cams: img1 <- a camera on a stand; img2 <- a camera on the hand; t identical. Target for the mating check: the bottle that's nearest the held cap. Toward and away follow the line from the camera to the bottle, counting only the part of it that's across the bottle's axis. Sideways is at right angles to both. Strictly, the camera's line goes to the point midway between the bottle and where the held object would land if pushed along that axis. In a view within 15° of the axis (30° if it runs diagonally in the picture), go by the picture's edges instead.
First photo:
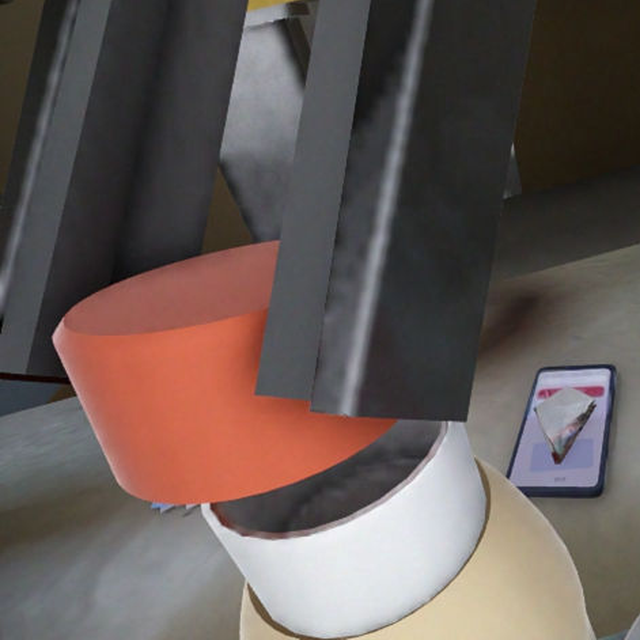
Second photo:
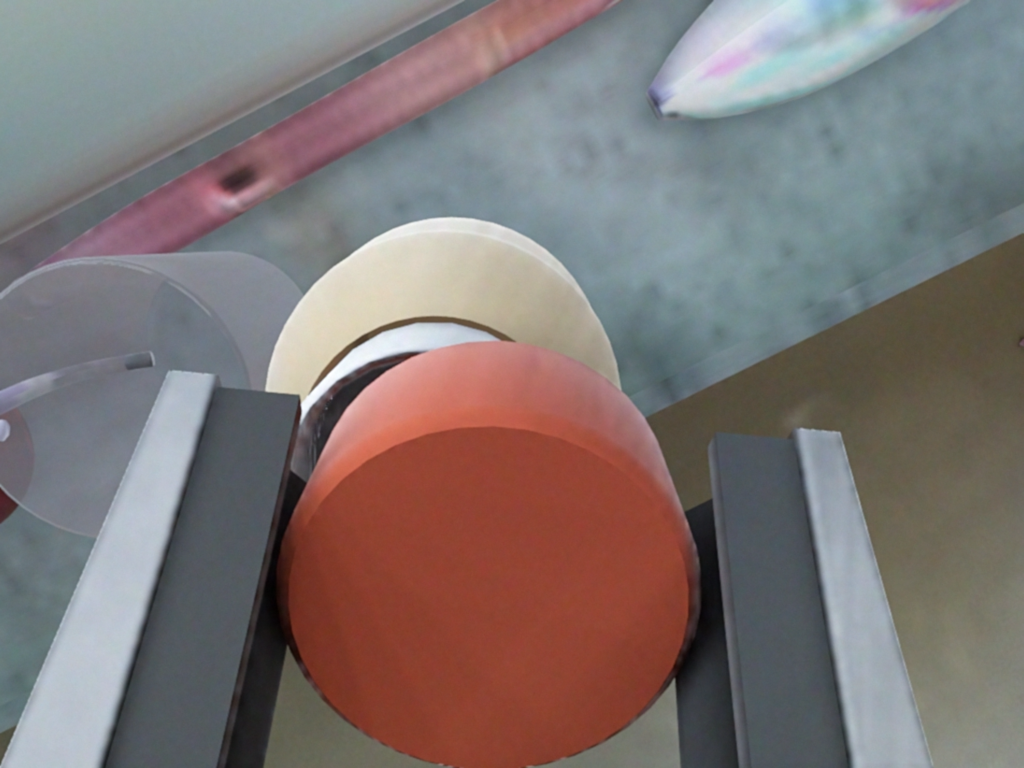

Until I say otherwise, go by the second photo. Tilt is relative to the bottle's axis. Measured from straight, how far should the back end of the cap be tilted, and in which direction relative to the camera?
9°, toward the camera
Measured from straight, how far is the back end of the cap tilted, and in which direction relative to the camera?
9°, away from the camera
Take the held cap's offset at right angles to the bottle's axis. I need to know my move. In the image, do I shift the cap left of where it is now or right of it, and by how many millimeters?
Left of it, 8 mm
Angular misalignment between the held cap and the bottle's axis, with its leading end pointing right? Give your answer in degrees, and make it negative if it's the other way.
1
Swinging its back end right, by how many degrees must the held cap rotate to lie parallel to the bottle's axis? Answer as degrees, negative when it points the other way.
1
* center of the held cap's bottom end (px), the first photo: (277, 409)
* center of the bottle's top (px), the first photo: (332, 438)
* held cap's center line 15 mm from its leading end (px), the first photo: (245, 311)
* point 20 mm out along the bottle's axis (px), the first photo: (275, 317)
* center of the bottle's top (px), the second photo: (427, 492)
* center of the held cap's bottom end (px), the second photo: (493, 509)
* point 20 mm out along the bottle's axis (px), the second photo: (415, 557)
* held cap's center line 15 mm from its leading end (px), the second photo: (489, 581)
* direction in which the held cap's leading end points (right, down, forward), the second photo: [0.00, -0.34, 0.94]
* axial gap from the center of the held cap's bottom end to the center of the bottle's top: 5 mm
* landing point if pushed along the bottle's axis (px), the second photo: (492, 495)
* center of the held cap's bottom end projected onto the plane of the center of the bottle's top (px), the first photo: (290, 434)
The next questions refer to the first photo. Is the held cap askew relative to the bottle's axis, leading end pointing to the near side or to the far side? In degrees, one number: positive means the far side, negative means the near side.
-4
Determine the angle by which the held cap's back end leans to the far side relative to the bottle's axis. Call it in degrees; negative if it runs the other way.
4
